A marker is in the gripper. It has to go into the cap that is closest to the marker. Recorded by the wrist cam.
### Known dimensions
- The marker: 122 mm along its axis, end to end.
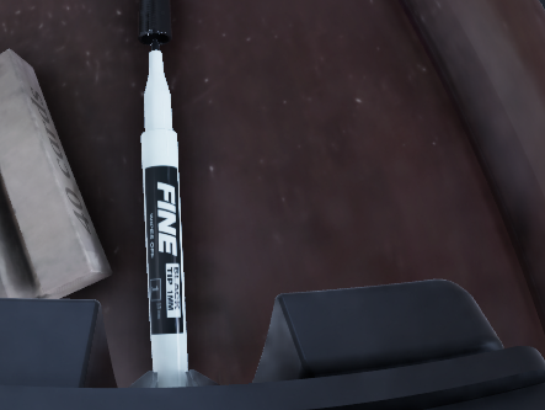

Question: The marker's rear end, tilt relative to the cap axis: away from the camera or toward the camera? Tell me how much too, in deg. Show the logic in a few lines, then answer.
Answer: If it were straight, the marker would be seen about 65° from end-on
It's seen about 61° from end-on
Its rear end leans 65 - 61 = 4° toward the camera, so its leading end points away from the camera
=> toward, 4°
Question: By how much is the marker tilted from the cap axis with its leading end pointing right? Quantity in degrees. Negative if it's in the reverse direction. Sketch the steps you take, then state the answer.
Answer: Leading end at (154, 38)
50 mm back along its center line: (161, 187)
If it were straight, that would be at (157, 190)
The difference has a component of 4.1 px right
At about 3.35 px/mm, that's 4.1 / 3.35 = 1.2 mm
Its rear end leans asin(1.2 / 50) = 1° that way, so its leading end points left
=> -1
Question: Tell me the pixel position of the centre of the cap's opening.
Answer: (154, 39)
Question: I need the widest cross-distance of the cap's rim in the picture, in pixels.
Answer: 27 px
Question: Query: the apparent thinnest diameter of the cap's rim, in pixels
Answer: 11 px
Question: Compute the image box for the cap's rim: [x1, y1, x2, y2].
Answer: [141, 33, 168, 45]
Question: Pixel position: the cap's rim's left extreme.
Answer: (141, 39)
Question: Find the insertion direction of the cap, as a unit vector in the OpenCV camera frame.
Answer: [-0.03, -0.96, 0.28]
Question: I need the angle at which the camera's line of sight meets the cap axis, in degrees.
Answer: 65°
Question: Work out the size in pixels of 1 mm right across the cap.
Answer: 3.0
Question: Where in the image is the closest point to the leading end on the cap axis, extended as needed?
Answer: (154, 40)
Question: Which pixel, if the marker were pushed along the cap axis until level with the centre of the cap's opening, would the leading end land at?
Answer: (154, 37)
